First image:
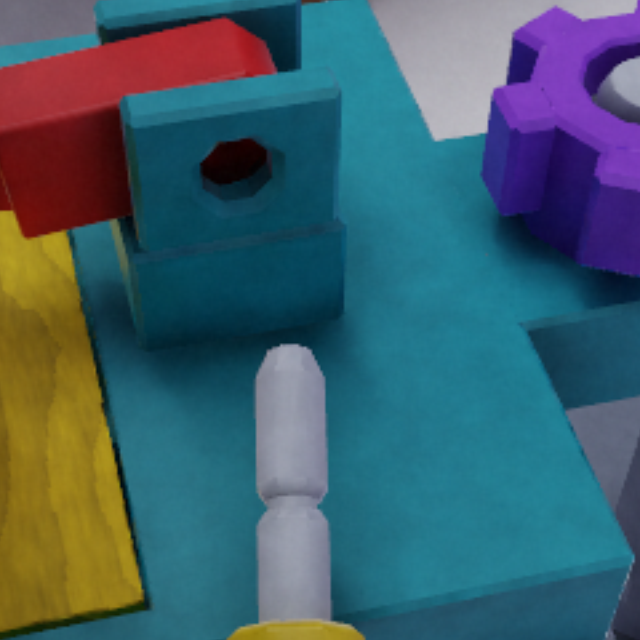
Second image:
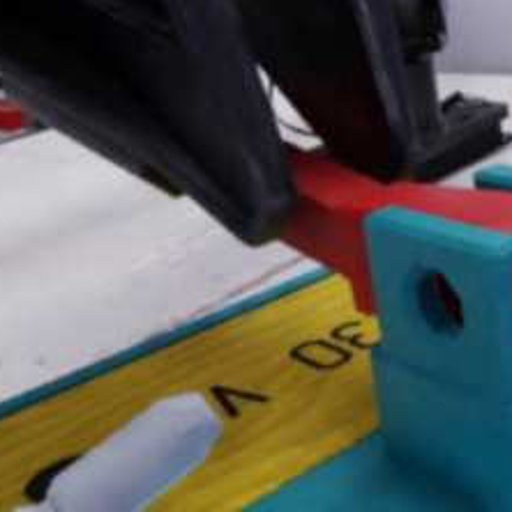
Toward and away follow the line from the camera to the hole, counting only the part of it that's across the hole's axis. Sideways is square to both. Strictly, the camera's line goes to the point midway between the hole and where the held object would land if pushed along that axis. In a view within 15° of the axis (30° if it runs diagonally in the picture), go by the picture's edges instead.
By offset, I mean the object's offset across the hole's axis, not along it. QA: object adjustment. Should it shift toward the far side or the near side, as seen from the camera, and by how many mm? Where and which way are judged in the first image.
Far side, 0.9 mm

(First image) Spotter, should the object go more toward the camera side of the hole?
No

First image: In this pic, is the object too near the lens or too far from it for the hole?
Too near

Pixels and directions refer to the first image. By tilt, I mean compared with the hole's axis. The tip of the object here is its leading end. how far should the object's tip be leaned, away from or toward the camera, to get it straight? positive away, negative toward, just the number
+18°

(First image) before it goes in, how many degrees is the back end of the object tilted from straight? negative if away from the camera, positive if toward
-18°

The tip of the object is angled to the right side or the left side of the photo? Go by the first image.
It is angled to the right side.
